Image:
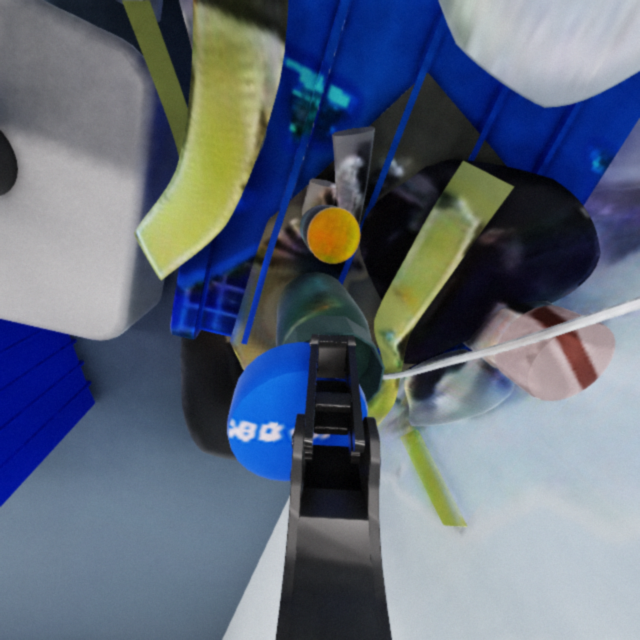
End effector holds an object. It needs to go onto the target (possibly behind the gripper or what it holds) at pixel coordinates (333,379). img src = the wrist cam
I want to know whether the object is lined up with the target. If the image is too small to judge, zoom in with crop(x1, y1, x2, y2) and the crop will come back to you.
crop(180, 210, 520, 550)
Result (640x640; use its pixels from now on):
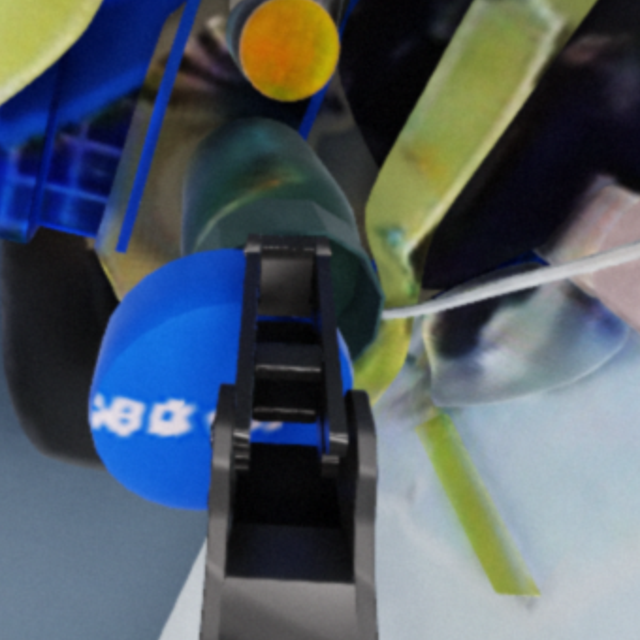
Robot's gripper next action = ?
Tilt the object's rear end 3° left, pivoting on its leading end. Shift the object 23.7 mm right and 1.2 mm towards the camera. Then guide it straight on.
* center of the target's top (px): (288, 318)
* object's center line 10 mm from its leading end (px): (224, 373)
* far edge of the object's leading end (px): (240, 436)
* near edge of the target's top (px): (275, 230)
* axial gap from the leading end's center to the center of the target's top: 8.7 mm
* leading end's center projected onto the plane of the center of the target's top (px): (219, 335)
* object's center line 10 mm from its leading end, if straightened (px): (223, 374)
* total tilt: 3°
